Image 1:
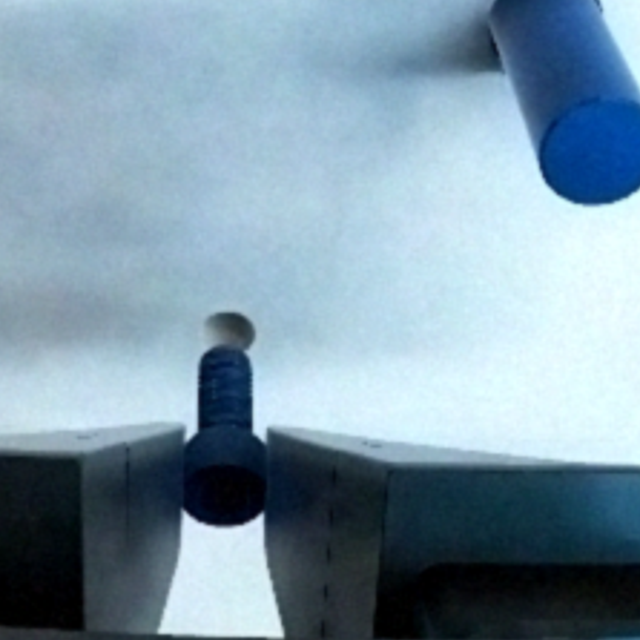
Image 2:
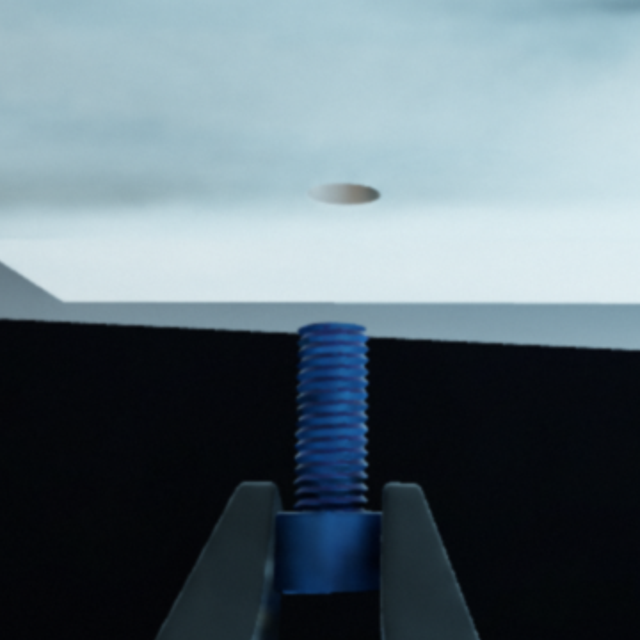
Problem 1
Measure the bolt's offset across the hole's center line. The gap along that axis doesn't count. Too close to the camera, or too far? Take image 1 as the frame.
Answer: Too close.
